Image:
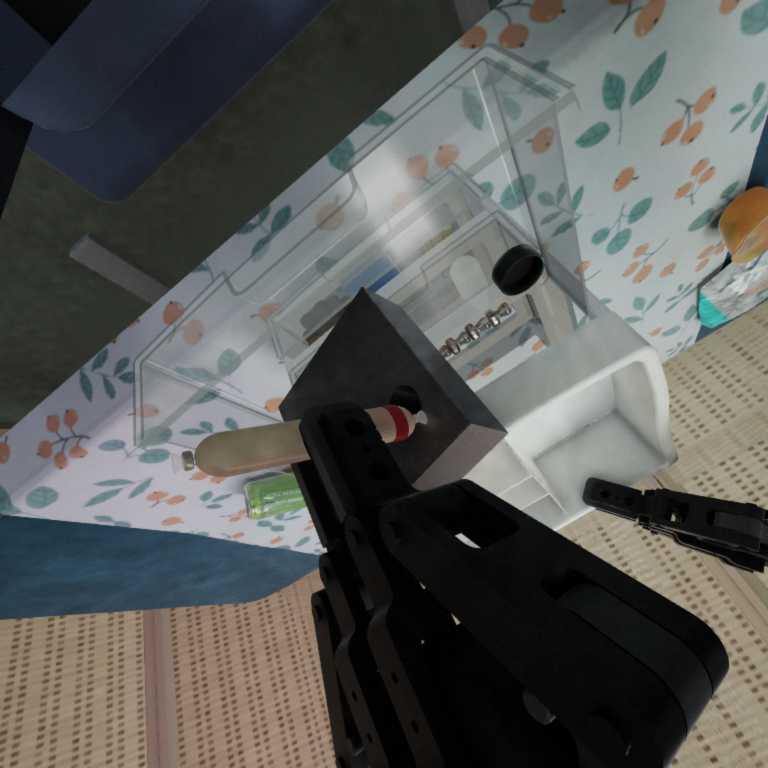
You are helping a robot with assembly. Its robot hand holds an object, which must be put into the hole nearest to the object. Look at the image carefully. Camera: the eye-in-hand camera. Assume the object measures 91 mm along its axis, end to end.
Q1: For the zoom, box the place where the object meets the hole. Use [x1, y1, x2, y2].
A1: [340, 300, 500, 460]
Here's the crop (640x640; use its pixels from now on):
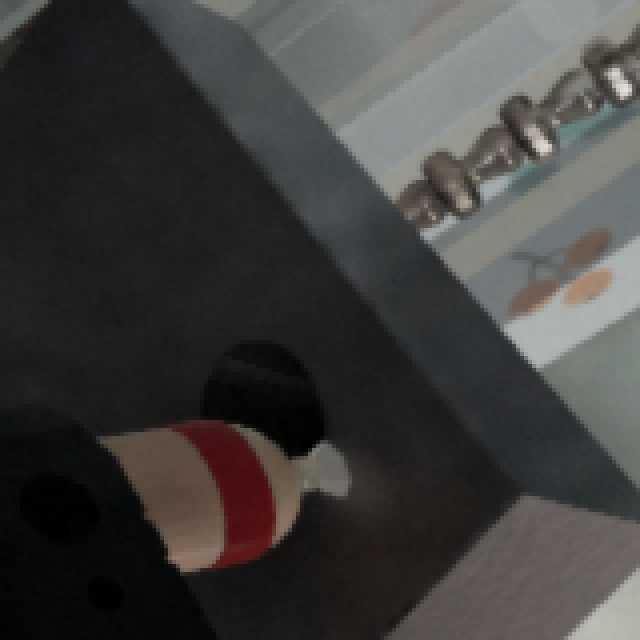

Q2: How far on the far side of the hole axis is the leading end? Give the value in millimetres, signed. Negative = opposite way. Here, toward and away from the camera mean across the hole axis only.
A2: -11.9

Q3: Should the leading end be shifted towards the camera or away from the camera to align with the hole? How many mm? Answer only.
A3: 11.9 mm away

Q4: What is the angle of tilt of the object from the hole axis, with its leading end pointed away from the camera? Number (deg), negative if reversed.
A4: -9

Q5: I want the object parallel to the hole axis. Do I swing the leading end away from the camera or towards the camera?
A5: away

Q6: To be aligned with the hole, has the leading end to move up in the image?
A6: yes

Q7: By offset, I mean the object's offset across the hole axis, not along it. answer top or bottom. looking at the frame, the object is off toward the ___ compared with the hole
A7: bottom

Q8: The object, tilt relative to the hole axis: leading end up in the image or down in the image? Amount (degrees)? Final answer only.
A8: 18 degrees up

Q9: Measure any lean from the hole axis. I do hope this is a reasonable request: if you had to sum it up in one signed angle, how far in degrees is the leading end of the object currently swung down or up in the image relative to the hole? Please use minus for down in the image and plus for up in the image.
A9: +18°

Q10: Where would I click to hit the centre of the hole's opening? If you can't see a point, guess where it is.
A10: [259, 422]

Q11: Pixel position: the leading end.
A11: [331, 468]

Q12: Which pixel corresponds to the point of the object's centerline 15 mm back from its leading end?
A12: [212, 490]

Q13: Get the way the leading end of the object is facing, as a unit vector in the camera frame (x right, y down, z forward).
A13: [0.82, -0.09, 0.56]

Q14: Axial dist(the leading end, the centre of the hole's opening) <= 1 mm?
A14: yes

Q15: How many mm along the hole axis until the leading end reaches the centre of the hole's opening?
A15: 1.0 mm

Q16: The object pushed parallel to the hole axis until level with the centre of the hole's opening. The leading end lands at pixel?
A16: [337, 470]
